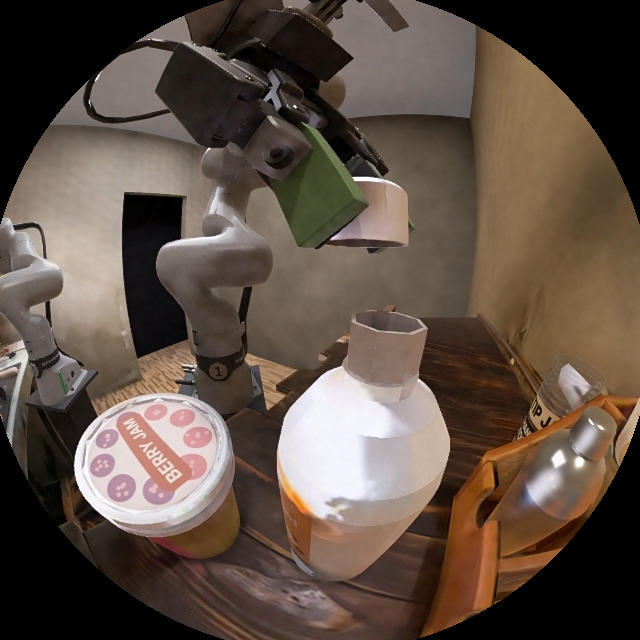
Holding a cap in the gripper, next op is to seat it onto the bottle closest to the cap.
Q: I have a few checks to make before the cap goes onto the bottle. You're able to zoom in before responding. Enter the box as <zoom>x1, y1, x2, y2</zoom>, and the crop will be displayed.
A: <zoom>270, 180, 480, 390</zoom>
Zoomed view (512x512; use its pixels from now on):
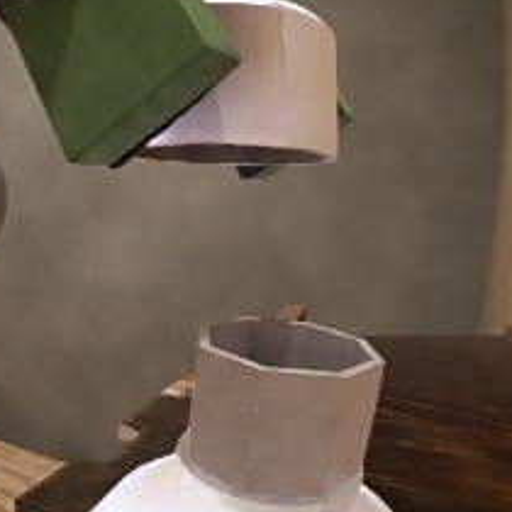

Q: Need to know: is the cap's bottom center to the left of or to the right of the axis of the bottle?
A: Left

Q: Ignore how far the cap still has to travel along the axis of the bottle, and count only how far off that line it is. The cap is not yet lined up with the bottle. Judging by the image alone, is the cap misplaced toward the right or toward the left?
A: Toward the left

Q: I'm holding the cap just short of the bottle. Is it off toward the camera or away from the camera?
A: It's off away from the camera.

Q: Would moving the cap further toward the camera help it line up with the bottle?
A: Yes

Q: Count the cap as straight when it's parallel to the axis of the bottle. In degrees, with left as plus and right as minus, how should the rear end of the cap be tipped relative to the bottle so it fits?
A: -3°

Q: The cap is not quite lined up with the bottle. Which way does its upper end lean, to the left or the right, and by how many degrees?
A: To the left, 3°

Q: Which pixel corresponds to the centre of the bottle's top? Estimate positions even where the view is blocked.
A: (288, 342)

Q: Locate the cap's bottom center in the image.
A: (226, 156)

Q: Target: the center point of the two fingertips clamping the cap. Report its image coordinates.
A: (243, 134)

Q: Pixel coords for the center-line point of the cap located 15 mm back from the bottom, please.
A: (225, 60)

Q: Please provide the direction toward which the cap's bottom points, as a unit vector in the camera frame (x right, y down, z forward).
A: [0.00, 0.97, 0.23]

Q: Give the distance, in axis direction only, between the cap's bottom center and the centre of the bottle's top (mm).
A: 25.2

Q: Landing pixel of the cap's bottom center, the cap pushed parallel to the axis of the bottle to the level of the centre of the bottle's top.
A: (213, 319)

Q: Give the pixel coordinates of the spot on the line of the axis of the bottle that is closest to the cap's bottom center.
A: (307, 161)
